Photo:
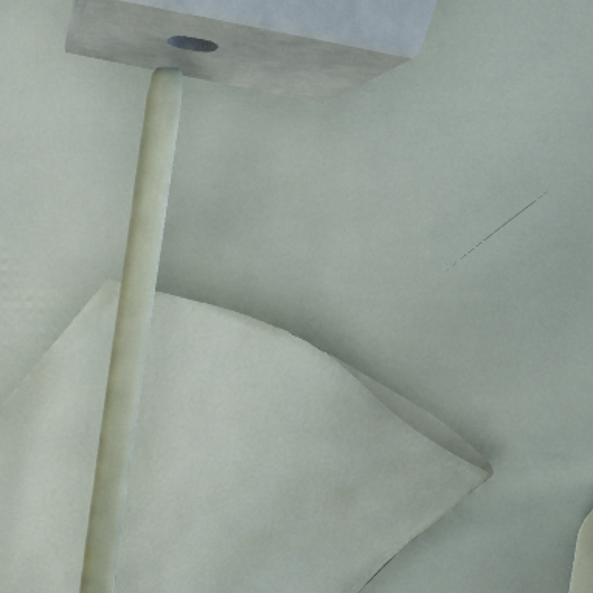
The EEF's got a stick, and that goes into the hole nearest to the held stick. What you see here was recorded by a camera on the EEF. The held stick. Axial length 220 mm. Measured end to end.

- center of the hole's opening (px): (192, 44)
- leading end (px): (167, 67)
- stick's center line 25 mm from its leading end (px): (139, 281)
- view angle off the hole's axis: 76°
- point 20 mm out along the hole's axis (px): (145, 229)
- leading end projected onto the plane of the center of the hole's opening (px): (171, 51)
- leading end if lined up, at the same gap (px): (188, 60)
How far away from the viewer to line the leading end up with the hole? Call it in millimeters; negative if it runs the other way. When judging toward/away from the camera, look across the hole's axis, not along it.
-4.5
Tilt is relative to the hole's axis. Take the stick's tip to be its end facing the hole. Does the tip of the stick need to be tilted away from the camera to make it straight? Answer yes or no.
yes
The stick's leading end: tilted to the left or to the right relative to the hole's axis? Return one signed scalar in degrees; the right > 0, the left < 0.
-7
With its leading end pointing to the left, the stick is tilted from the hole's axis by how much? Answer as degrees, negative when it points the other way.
7
